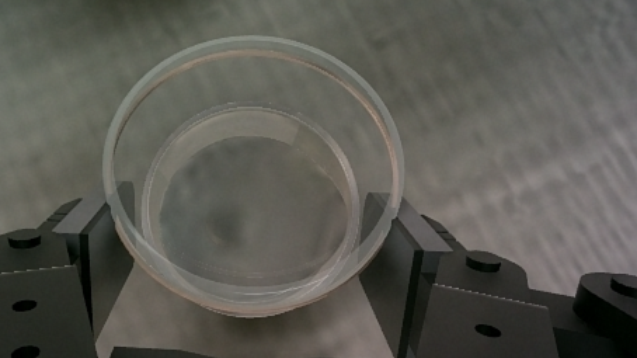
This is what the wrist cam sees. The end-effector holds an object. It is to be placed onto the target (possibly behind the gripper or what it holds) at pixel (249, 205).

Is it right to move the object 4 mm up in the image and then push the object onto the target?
No. That move goes the wrong way. Tilt the object's top 15° down in the image, pivoting on its lower end. Move the object 4 mm down in the image. Then slide it straight on.
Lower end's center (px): (251, 168)
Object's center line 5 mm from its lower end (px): (252, 157)
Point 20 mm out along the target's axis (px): (251, 192)
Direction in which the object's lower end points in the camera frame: [0.02, 0.40, 0.92]

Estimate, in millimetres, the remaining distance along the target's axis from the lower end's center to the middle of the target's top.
Can't tell exactly from nearly end-on: roughly 21 to 36 mm. A look from the side would help.
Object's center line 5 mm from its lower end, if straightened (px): (252, 163)
